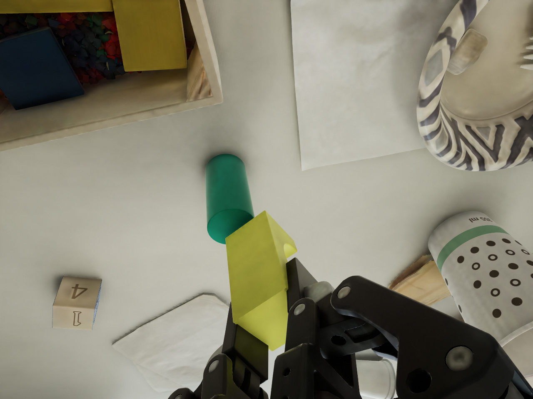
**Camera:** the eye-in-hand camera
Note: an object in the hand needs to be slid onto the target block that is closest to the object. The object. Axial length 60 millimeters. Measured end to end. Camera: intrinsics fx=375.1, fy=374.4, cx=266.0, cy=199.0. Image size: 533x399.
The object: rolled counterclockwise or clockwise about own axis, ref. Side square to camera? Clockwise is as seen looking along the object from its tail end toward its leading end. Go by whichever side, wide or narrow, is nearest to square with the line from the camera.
counterclockwise
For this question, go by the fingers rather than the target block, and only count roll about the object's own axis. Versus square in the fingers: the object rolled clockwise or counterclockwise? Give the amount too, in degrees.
clockwise, 2°
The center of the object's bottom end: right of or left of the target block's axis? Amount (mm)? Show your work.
Leading end at [260, 239], target block at [231, 227]
Gap along the axis ≈ 8.0 mm
Pushed straight on, it lands at [258, 230]
Its miss has a component of 25.9 px right
Scale that way ≈ 1.7 px/mm
Offset = 25.9 / 1.7 = 15.2 mm
So: right, 15.2 mm
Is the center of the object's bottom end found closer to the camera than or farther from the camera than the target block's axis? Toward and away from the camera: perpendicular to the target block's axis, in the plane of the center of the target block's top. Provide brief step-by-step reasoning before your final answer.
Leading end at [260, 239], target block at [231, 227]
Gap along the axis ≈ 8.0 mm
Pushed straight on, it lands at [258, 230]
Its miss has a component of 6.4 px farther from the camera
Scale that way ≈ 1.24 px/mm
Offset = 6.4 / 1.24 = 5.2 mm
So: farther
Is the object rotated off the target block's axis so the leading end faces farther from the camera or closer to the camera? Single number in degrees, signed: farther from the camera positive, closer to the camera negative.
7
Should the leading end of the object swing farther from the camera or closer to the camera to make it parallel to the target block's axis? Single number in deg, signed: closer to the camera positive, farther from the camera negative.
7
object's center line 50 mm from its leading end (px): [274, 304]
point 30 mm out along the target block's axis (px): [236, 266]
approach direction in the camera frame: [-0.15, -0.62, 0.77]
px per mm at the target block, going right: 1.7
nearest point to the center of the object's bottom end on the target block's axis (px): [232, 237]
